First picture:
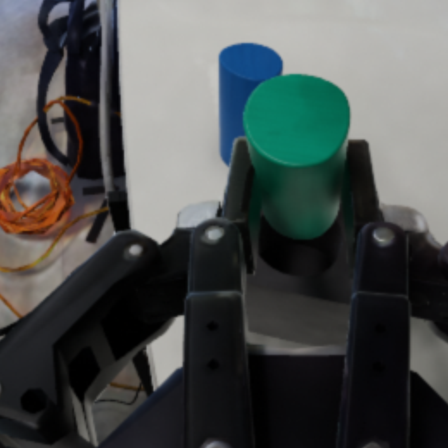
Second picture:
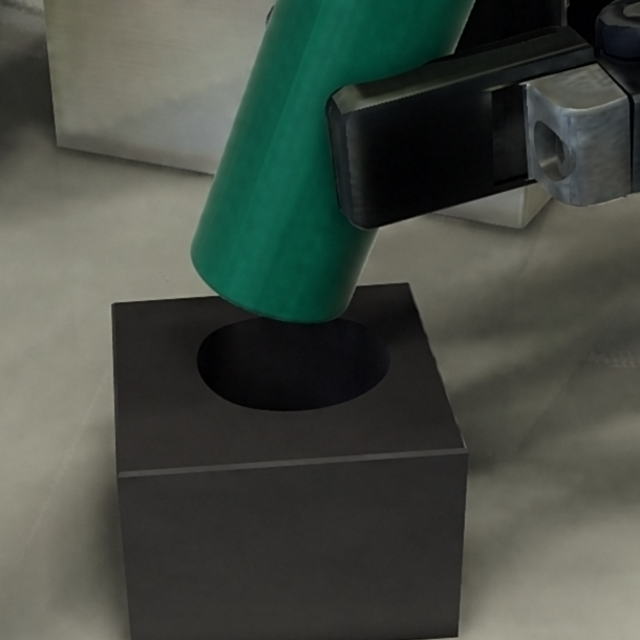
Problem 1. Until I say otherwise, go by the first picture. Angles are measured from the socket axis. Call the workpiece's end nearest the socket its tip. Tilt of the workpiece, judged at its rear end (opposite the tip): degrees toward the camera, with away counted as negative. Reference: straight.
20.1°
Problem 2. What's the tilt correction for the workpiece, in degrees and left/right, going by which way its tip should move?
3.3° left
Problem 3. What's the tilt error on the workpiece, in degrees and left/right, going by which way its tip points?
3.3° right
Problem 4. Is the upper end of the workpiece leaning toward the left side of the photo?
Yes
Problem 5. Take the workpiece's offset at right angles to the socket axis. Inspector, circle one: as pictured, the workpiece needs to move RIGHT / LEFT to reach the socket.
Right
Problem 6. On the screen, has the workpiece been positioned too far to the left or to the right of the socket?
It has been positioned too far to the left.
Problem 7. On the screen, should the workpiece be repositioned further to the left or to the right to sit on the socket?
It should be repositioned further to the right.
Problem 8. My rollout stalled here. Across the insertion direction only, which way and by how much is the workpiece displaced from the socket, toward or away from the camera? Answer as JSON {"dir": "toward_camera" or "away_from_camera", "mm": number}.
{"dir": "away_from_camera", "mm": 4.0}
